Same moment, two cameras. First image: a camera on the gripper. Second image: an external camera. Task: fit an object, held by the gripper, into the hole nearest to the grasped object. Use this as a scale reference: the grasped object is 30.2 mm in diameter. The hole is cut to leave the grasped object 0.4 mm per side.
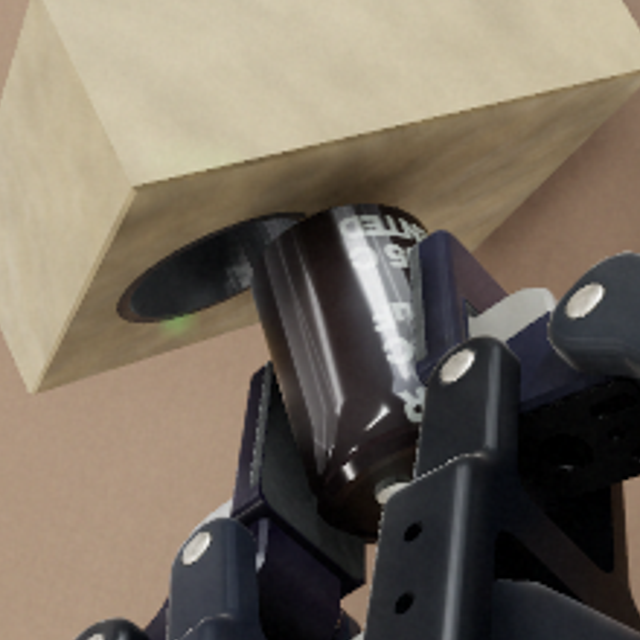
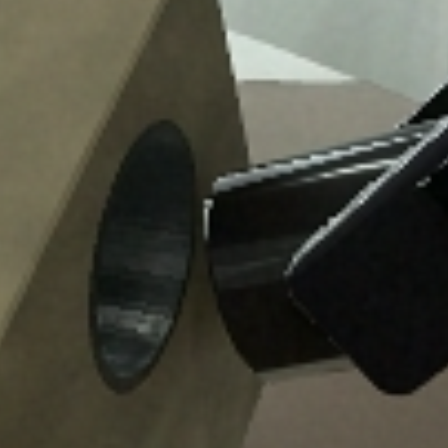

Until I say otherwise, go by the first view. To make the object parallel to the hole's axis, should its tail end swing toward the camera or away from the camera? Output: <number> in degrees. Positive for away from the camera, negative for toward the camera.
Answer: 23

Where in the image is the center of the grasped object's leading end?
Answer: (341, 265)

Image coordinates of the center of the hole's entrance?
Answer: (219, 269)

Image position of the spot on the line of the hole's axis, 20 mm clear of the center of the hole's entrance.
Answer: (271, 377)

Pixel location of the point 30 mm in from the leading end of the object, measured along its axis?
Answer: (393, 414)

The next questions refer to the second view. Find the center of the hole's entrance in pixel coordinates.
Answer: (148, 257)

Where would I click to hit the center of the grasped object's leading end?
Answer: (248, 278)

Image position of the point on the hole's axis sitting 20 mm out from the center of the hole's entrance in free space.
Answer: (301, 287)

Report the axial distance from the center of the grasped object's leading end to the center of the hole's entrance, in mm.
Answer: 9 mm

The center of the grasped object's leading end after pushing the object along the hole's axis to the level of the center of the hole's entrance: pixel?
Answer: (192, 267)

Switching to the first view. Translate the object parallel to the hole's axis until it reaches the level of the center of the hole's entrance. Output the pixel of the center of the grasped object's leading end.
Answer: (318, 220)
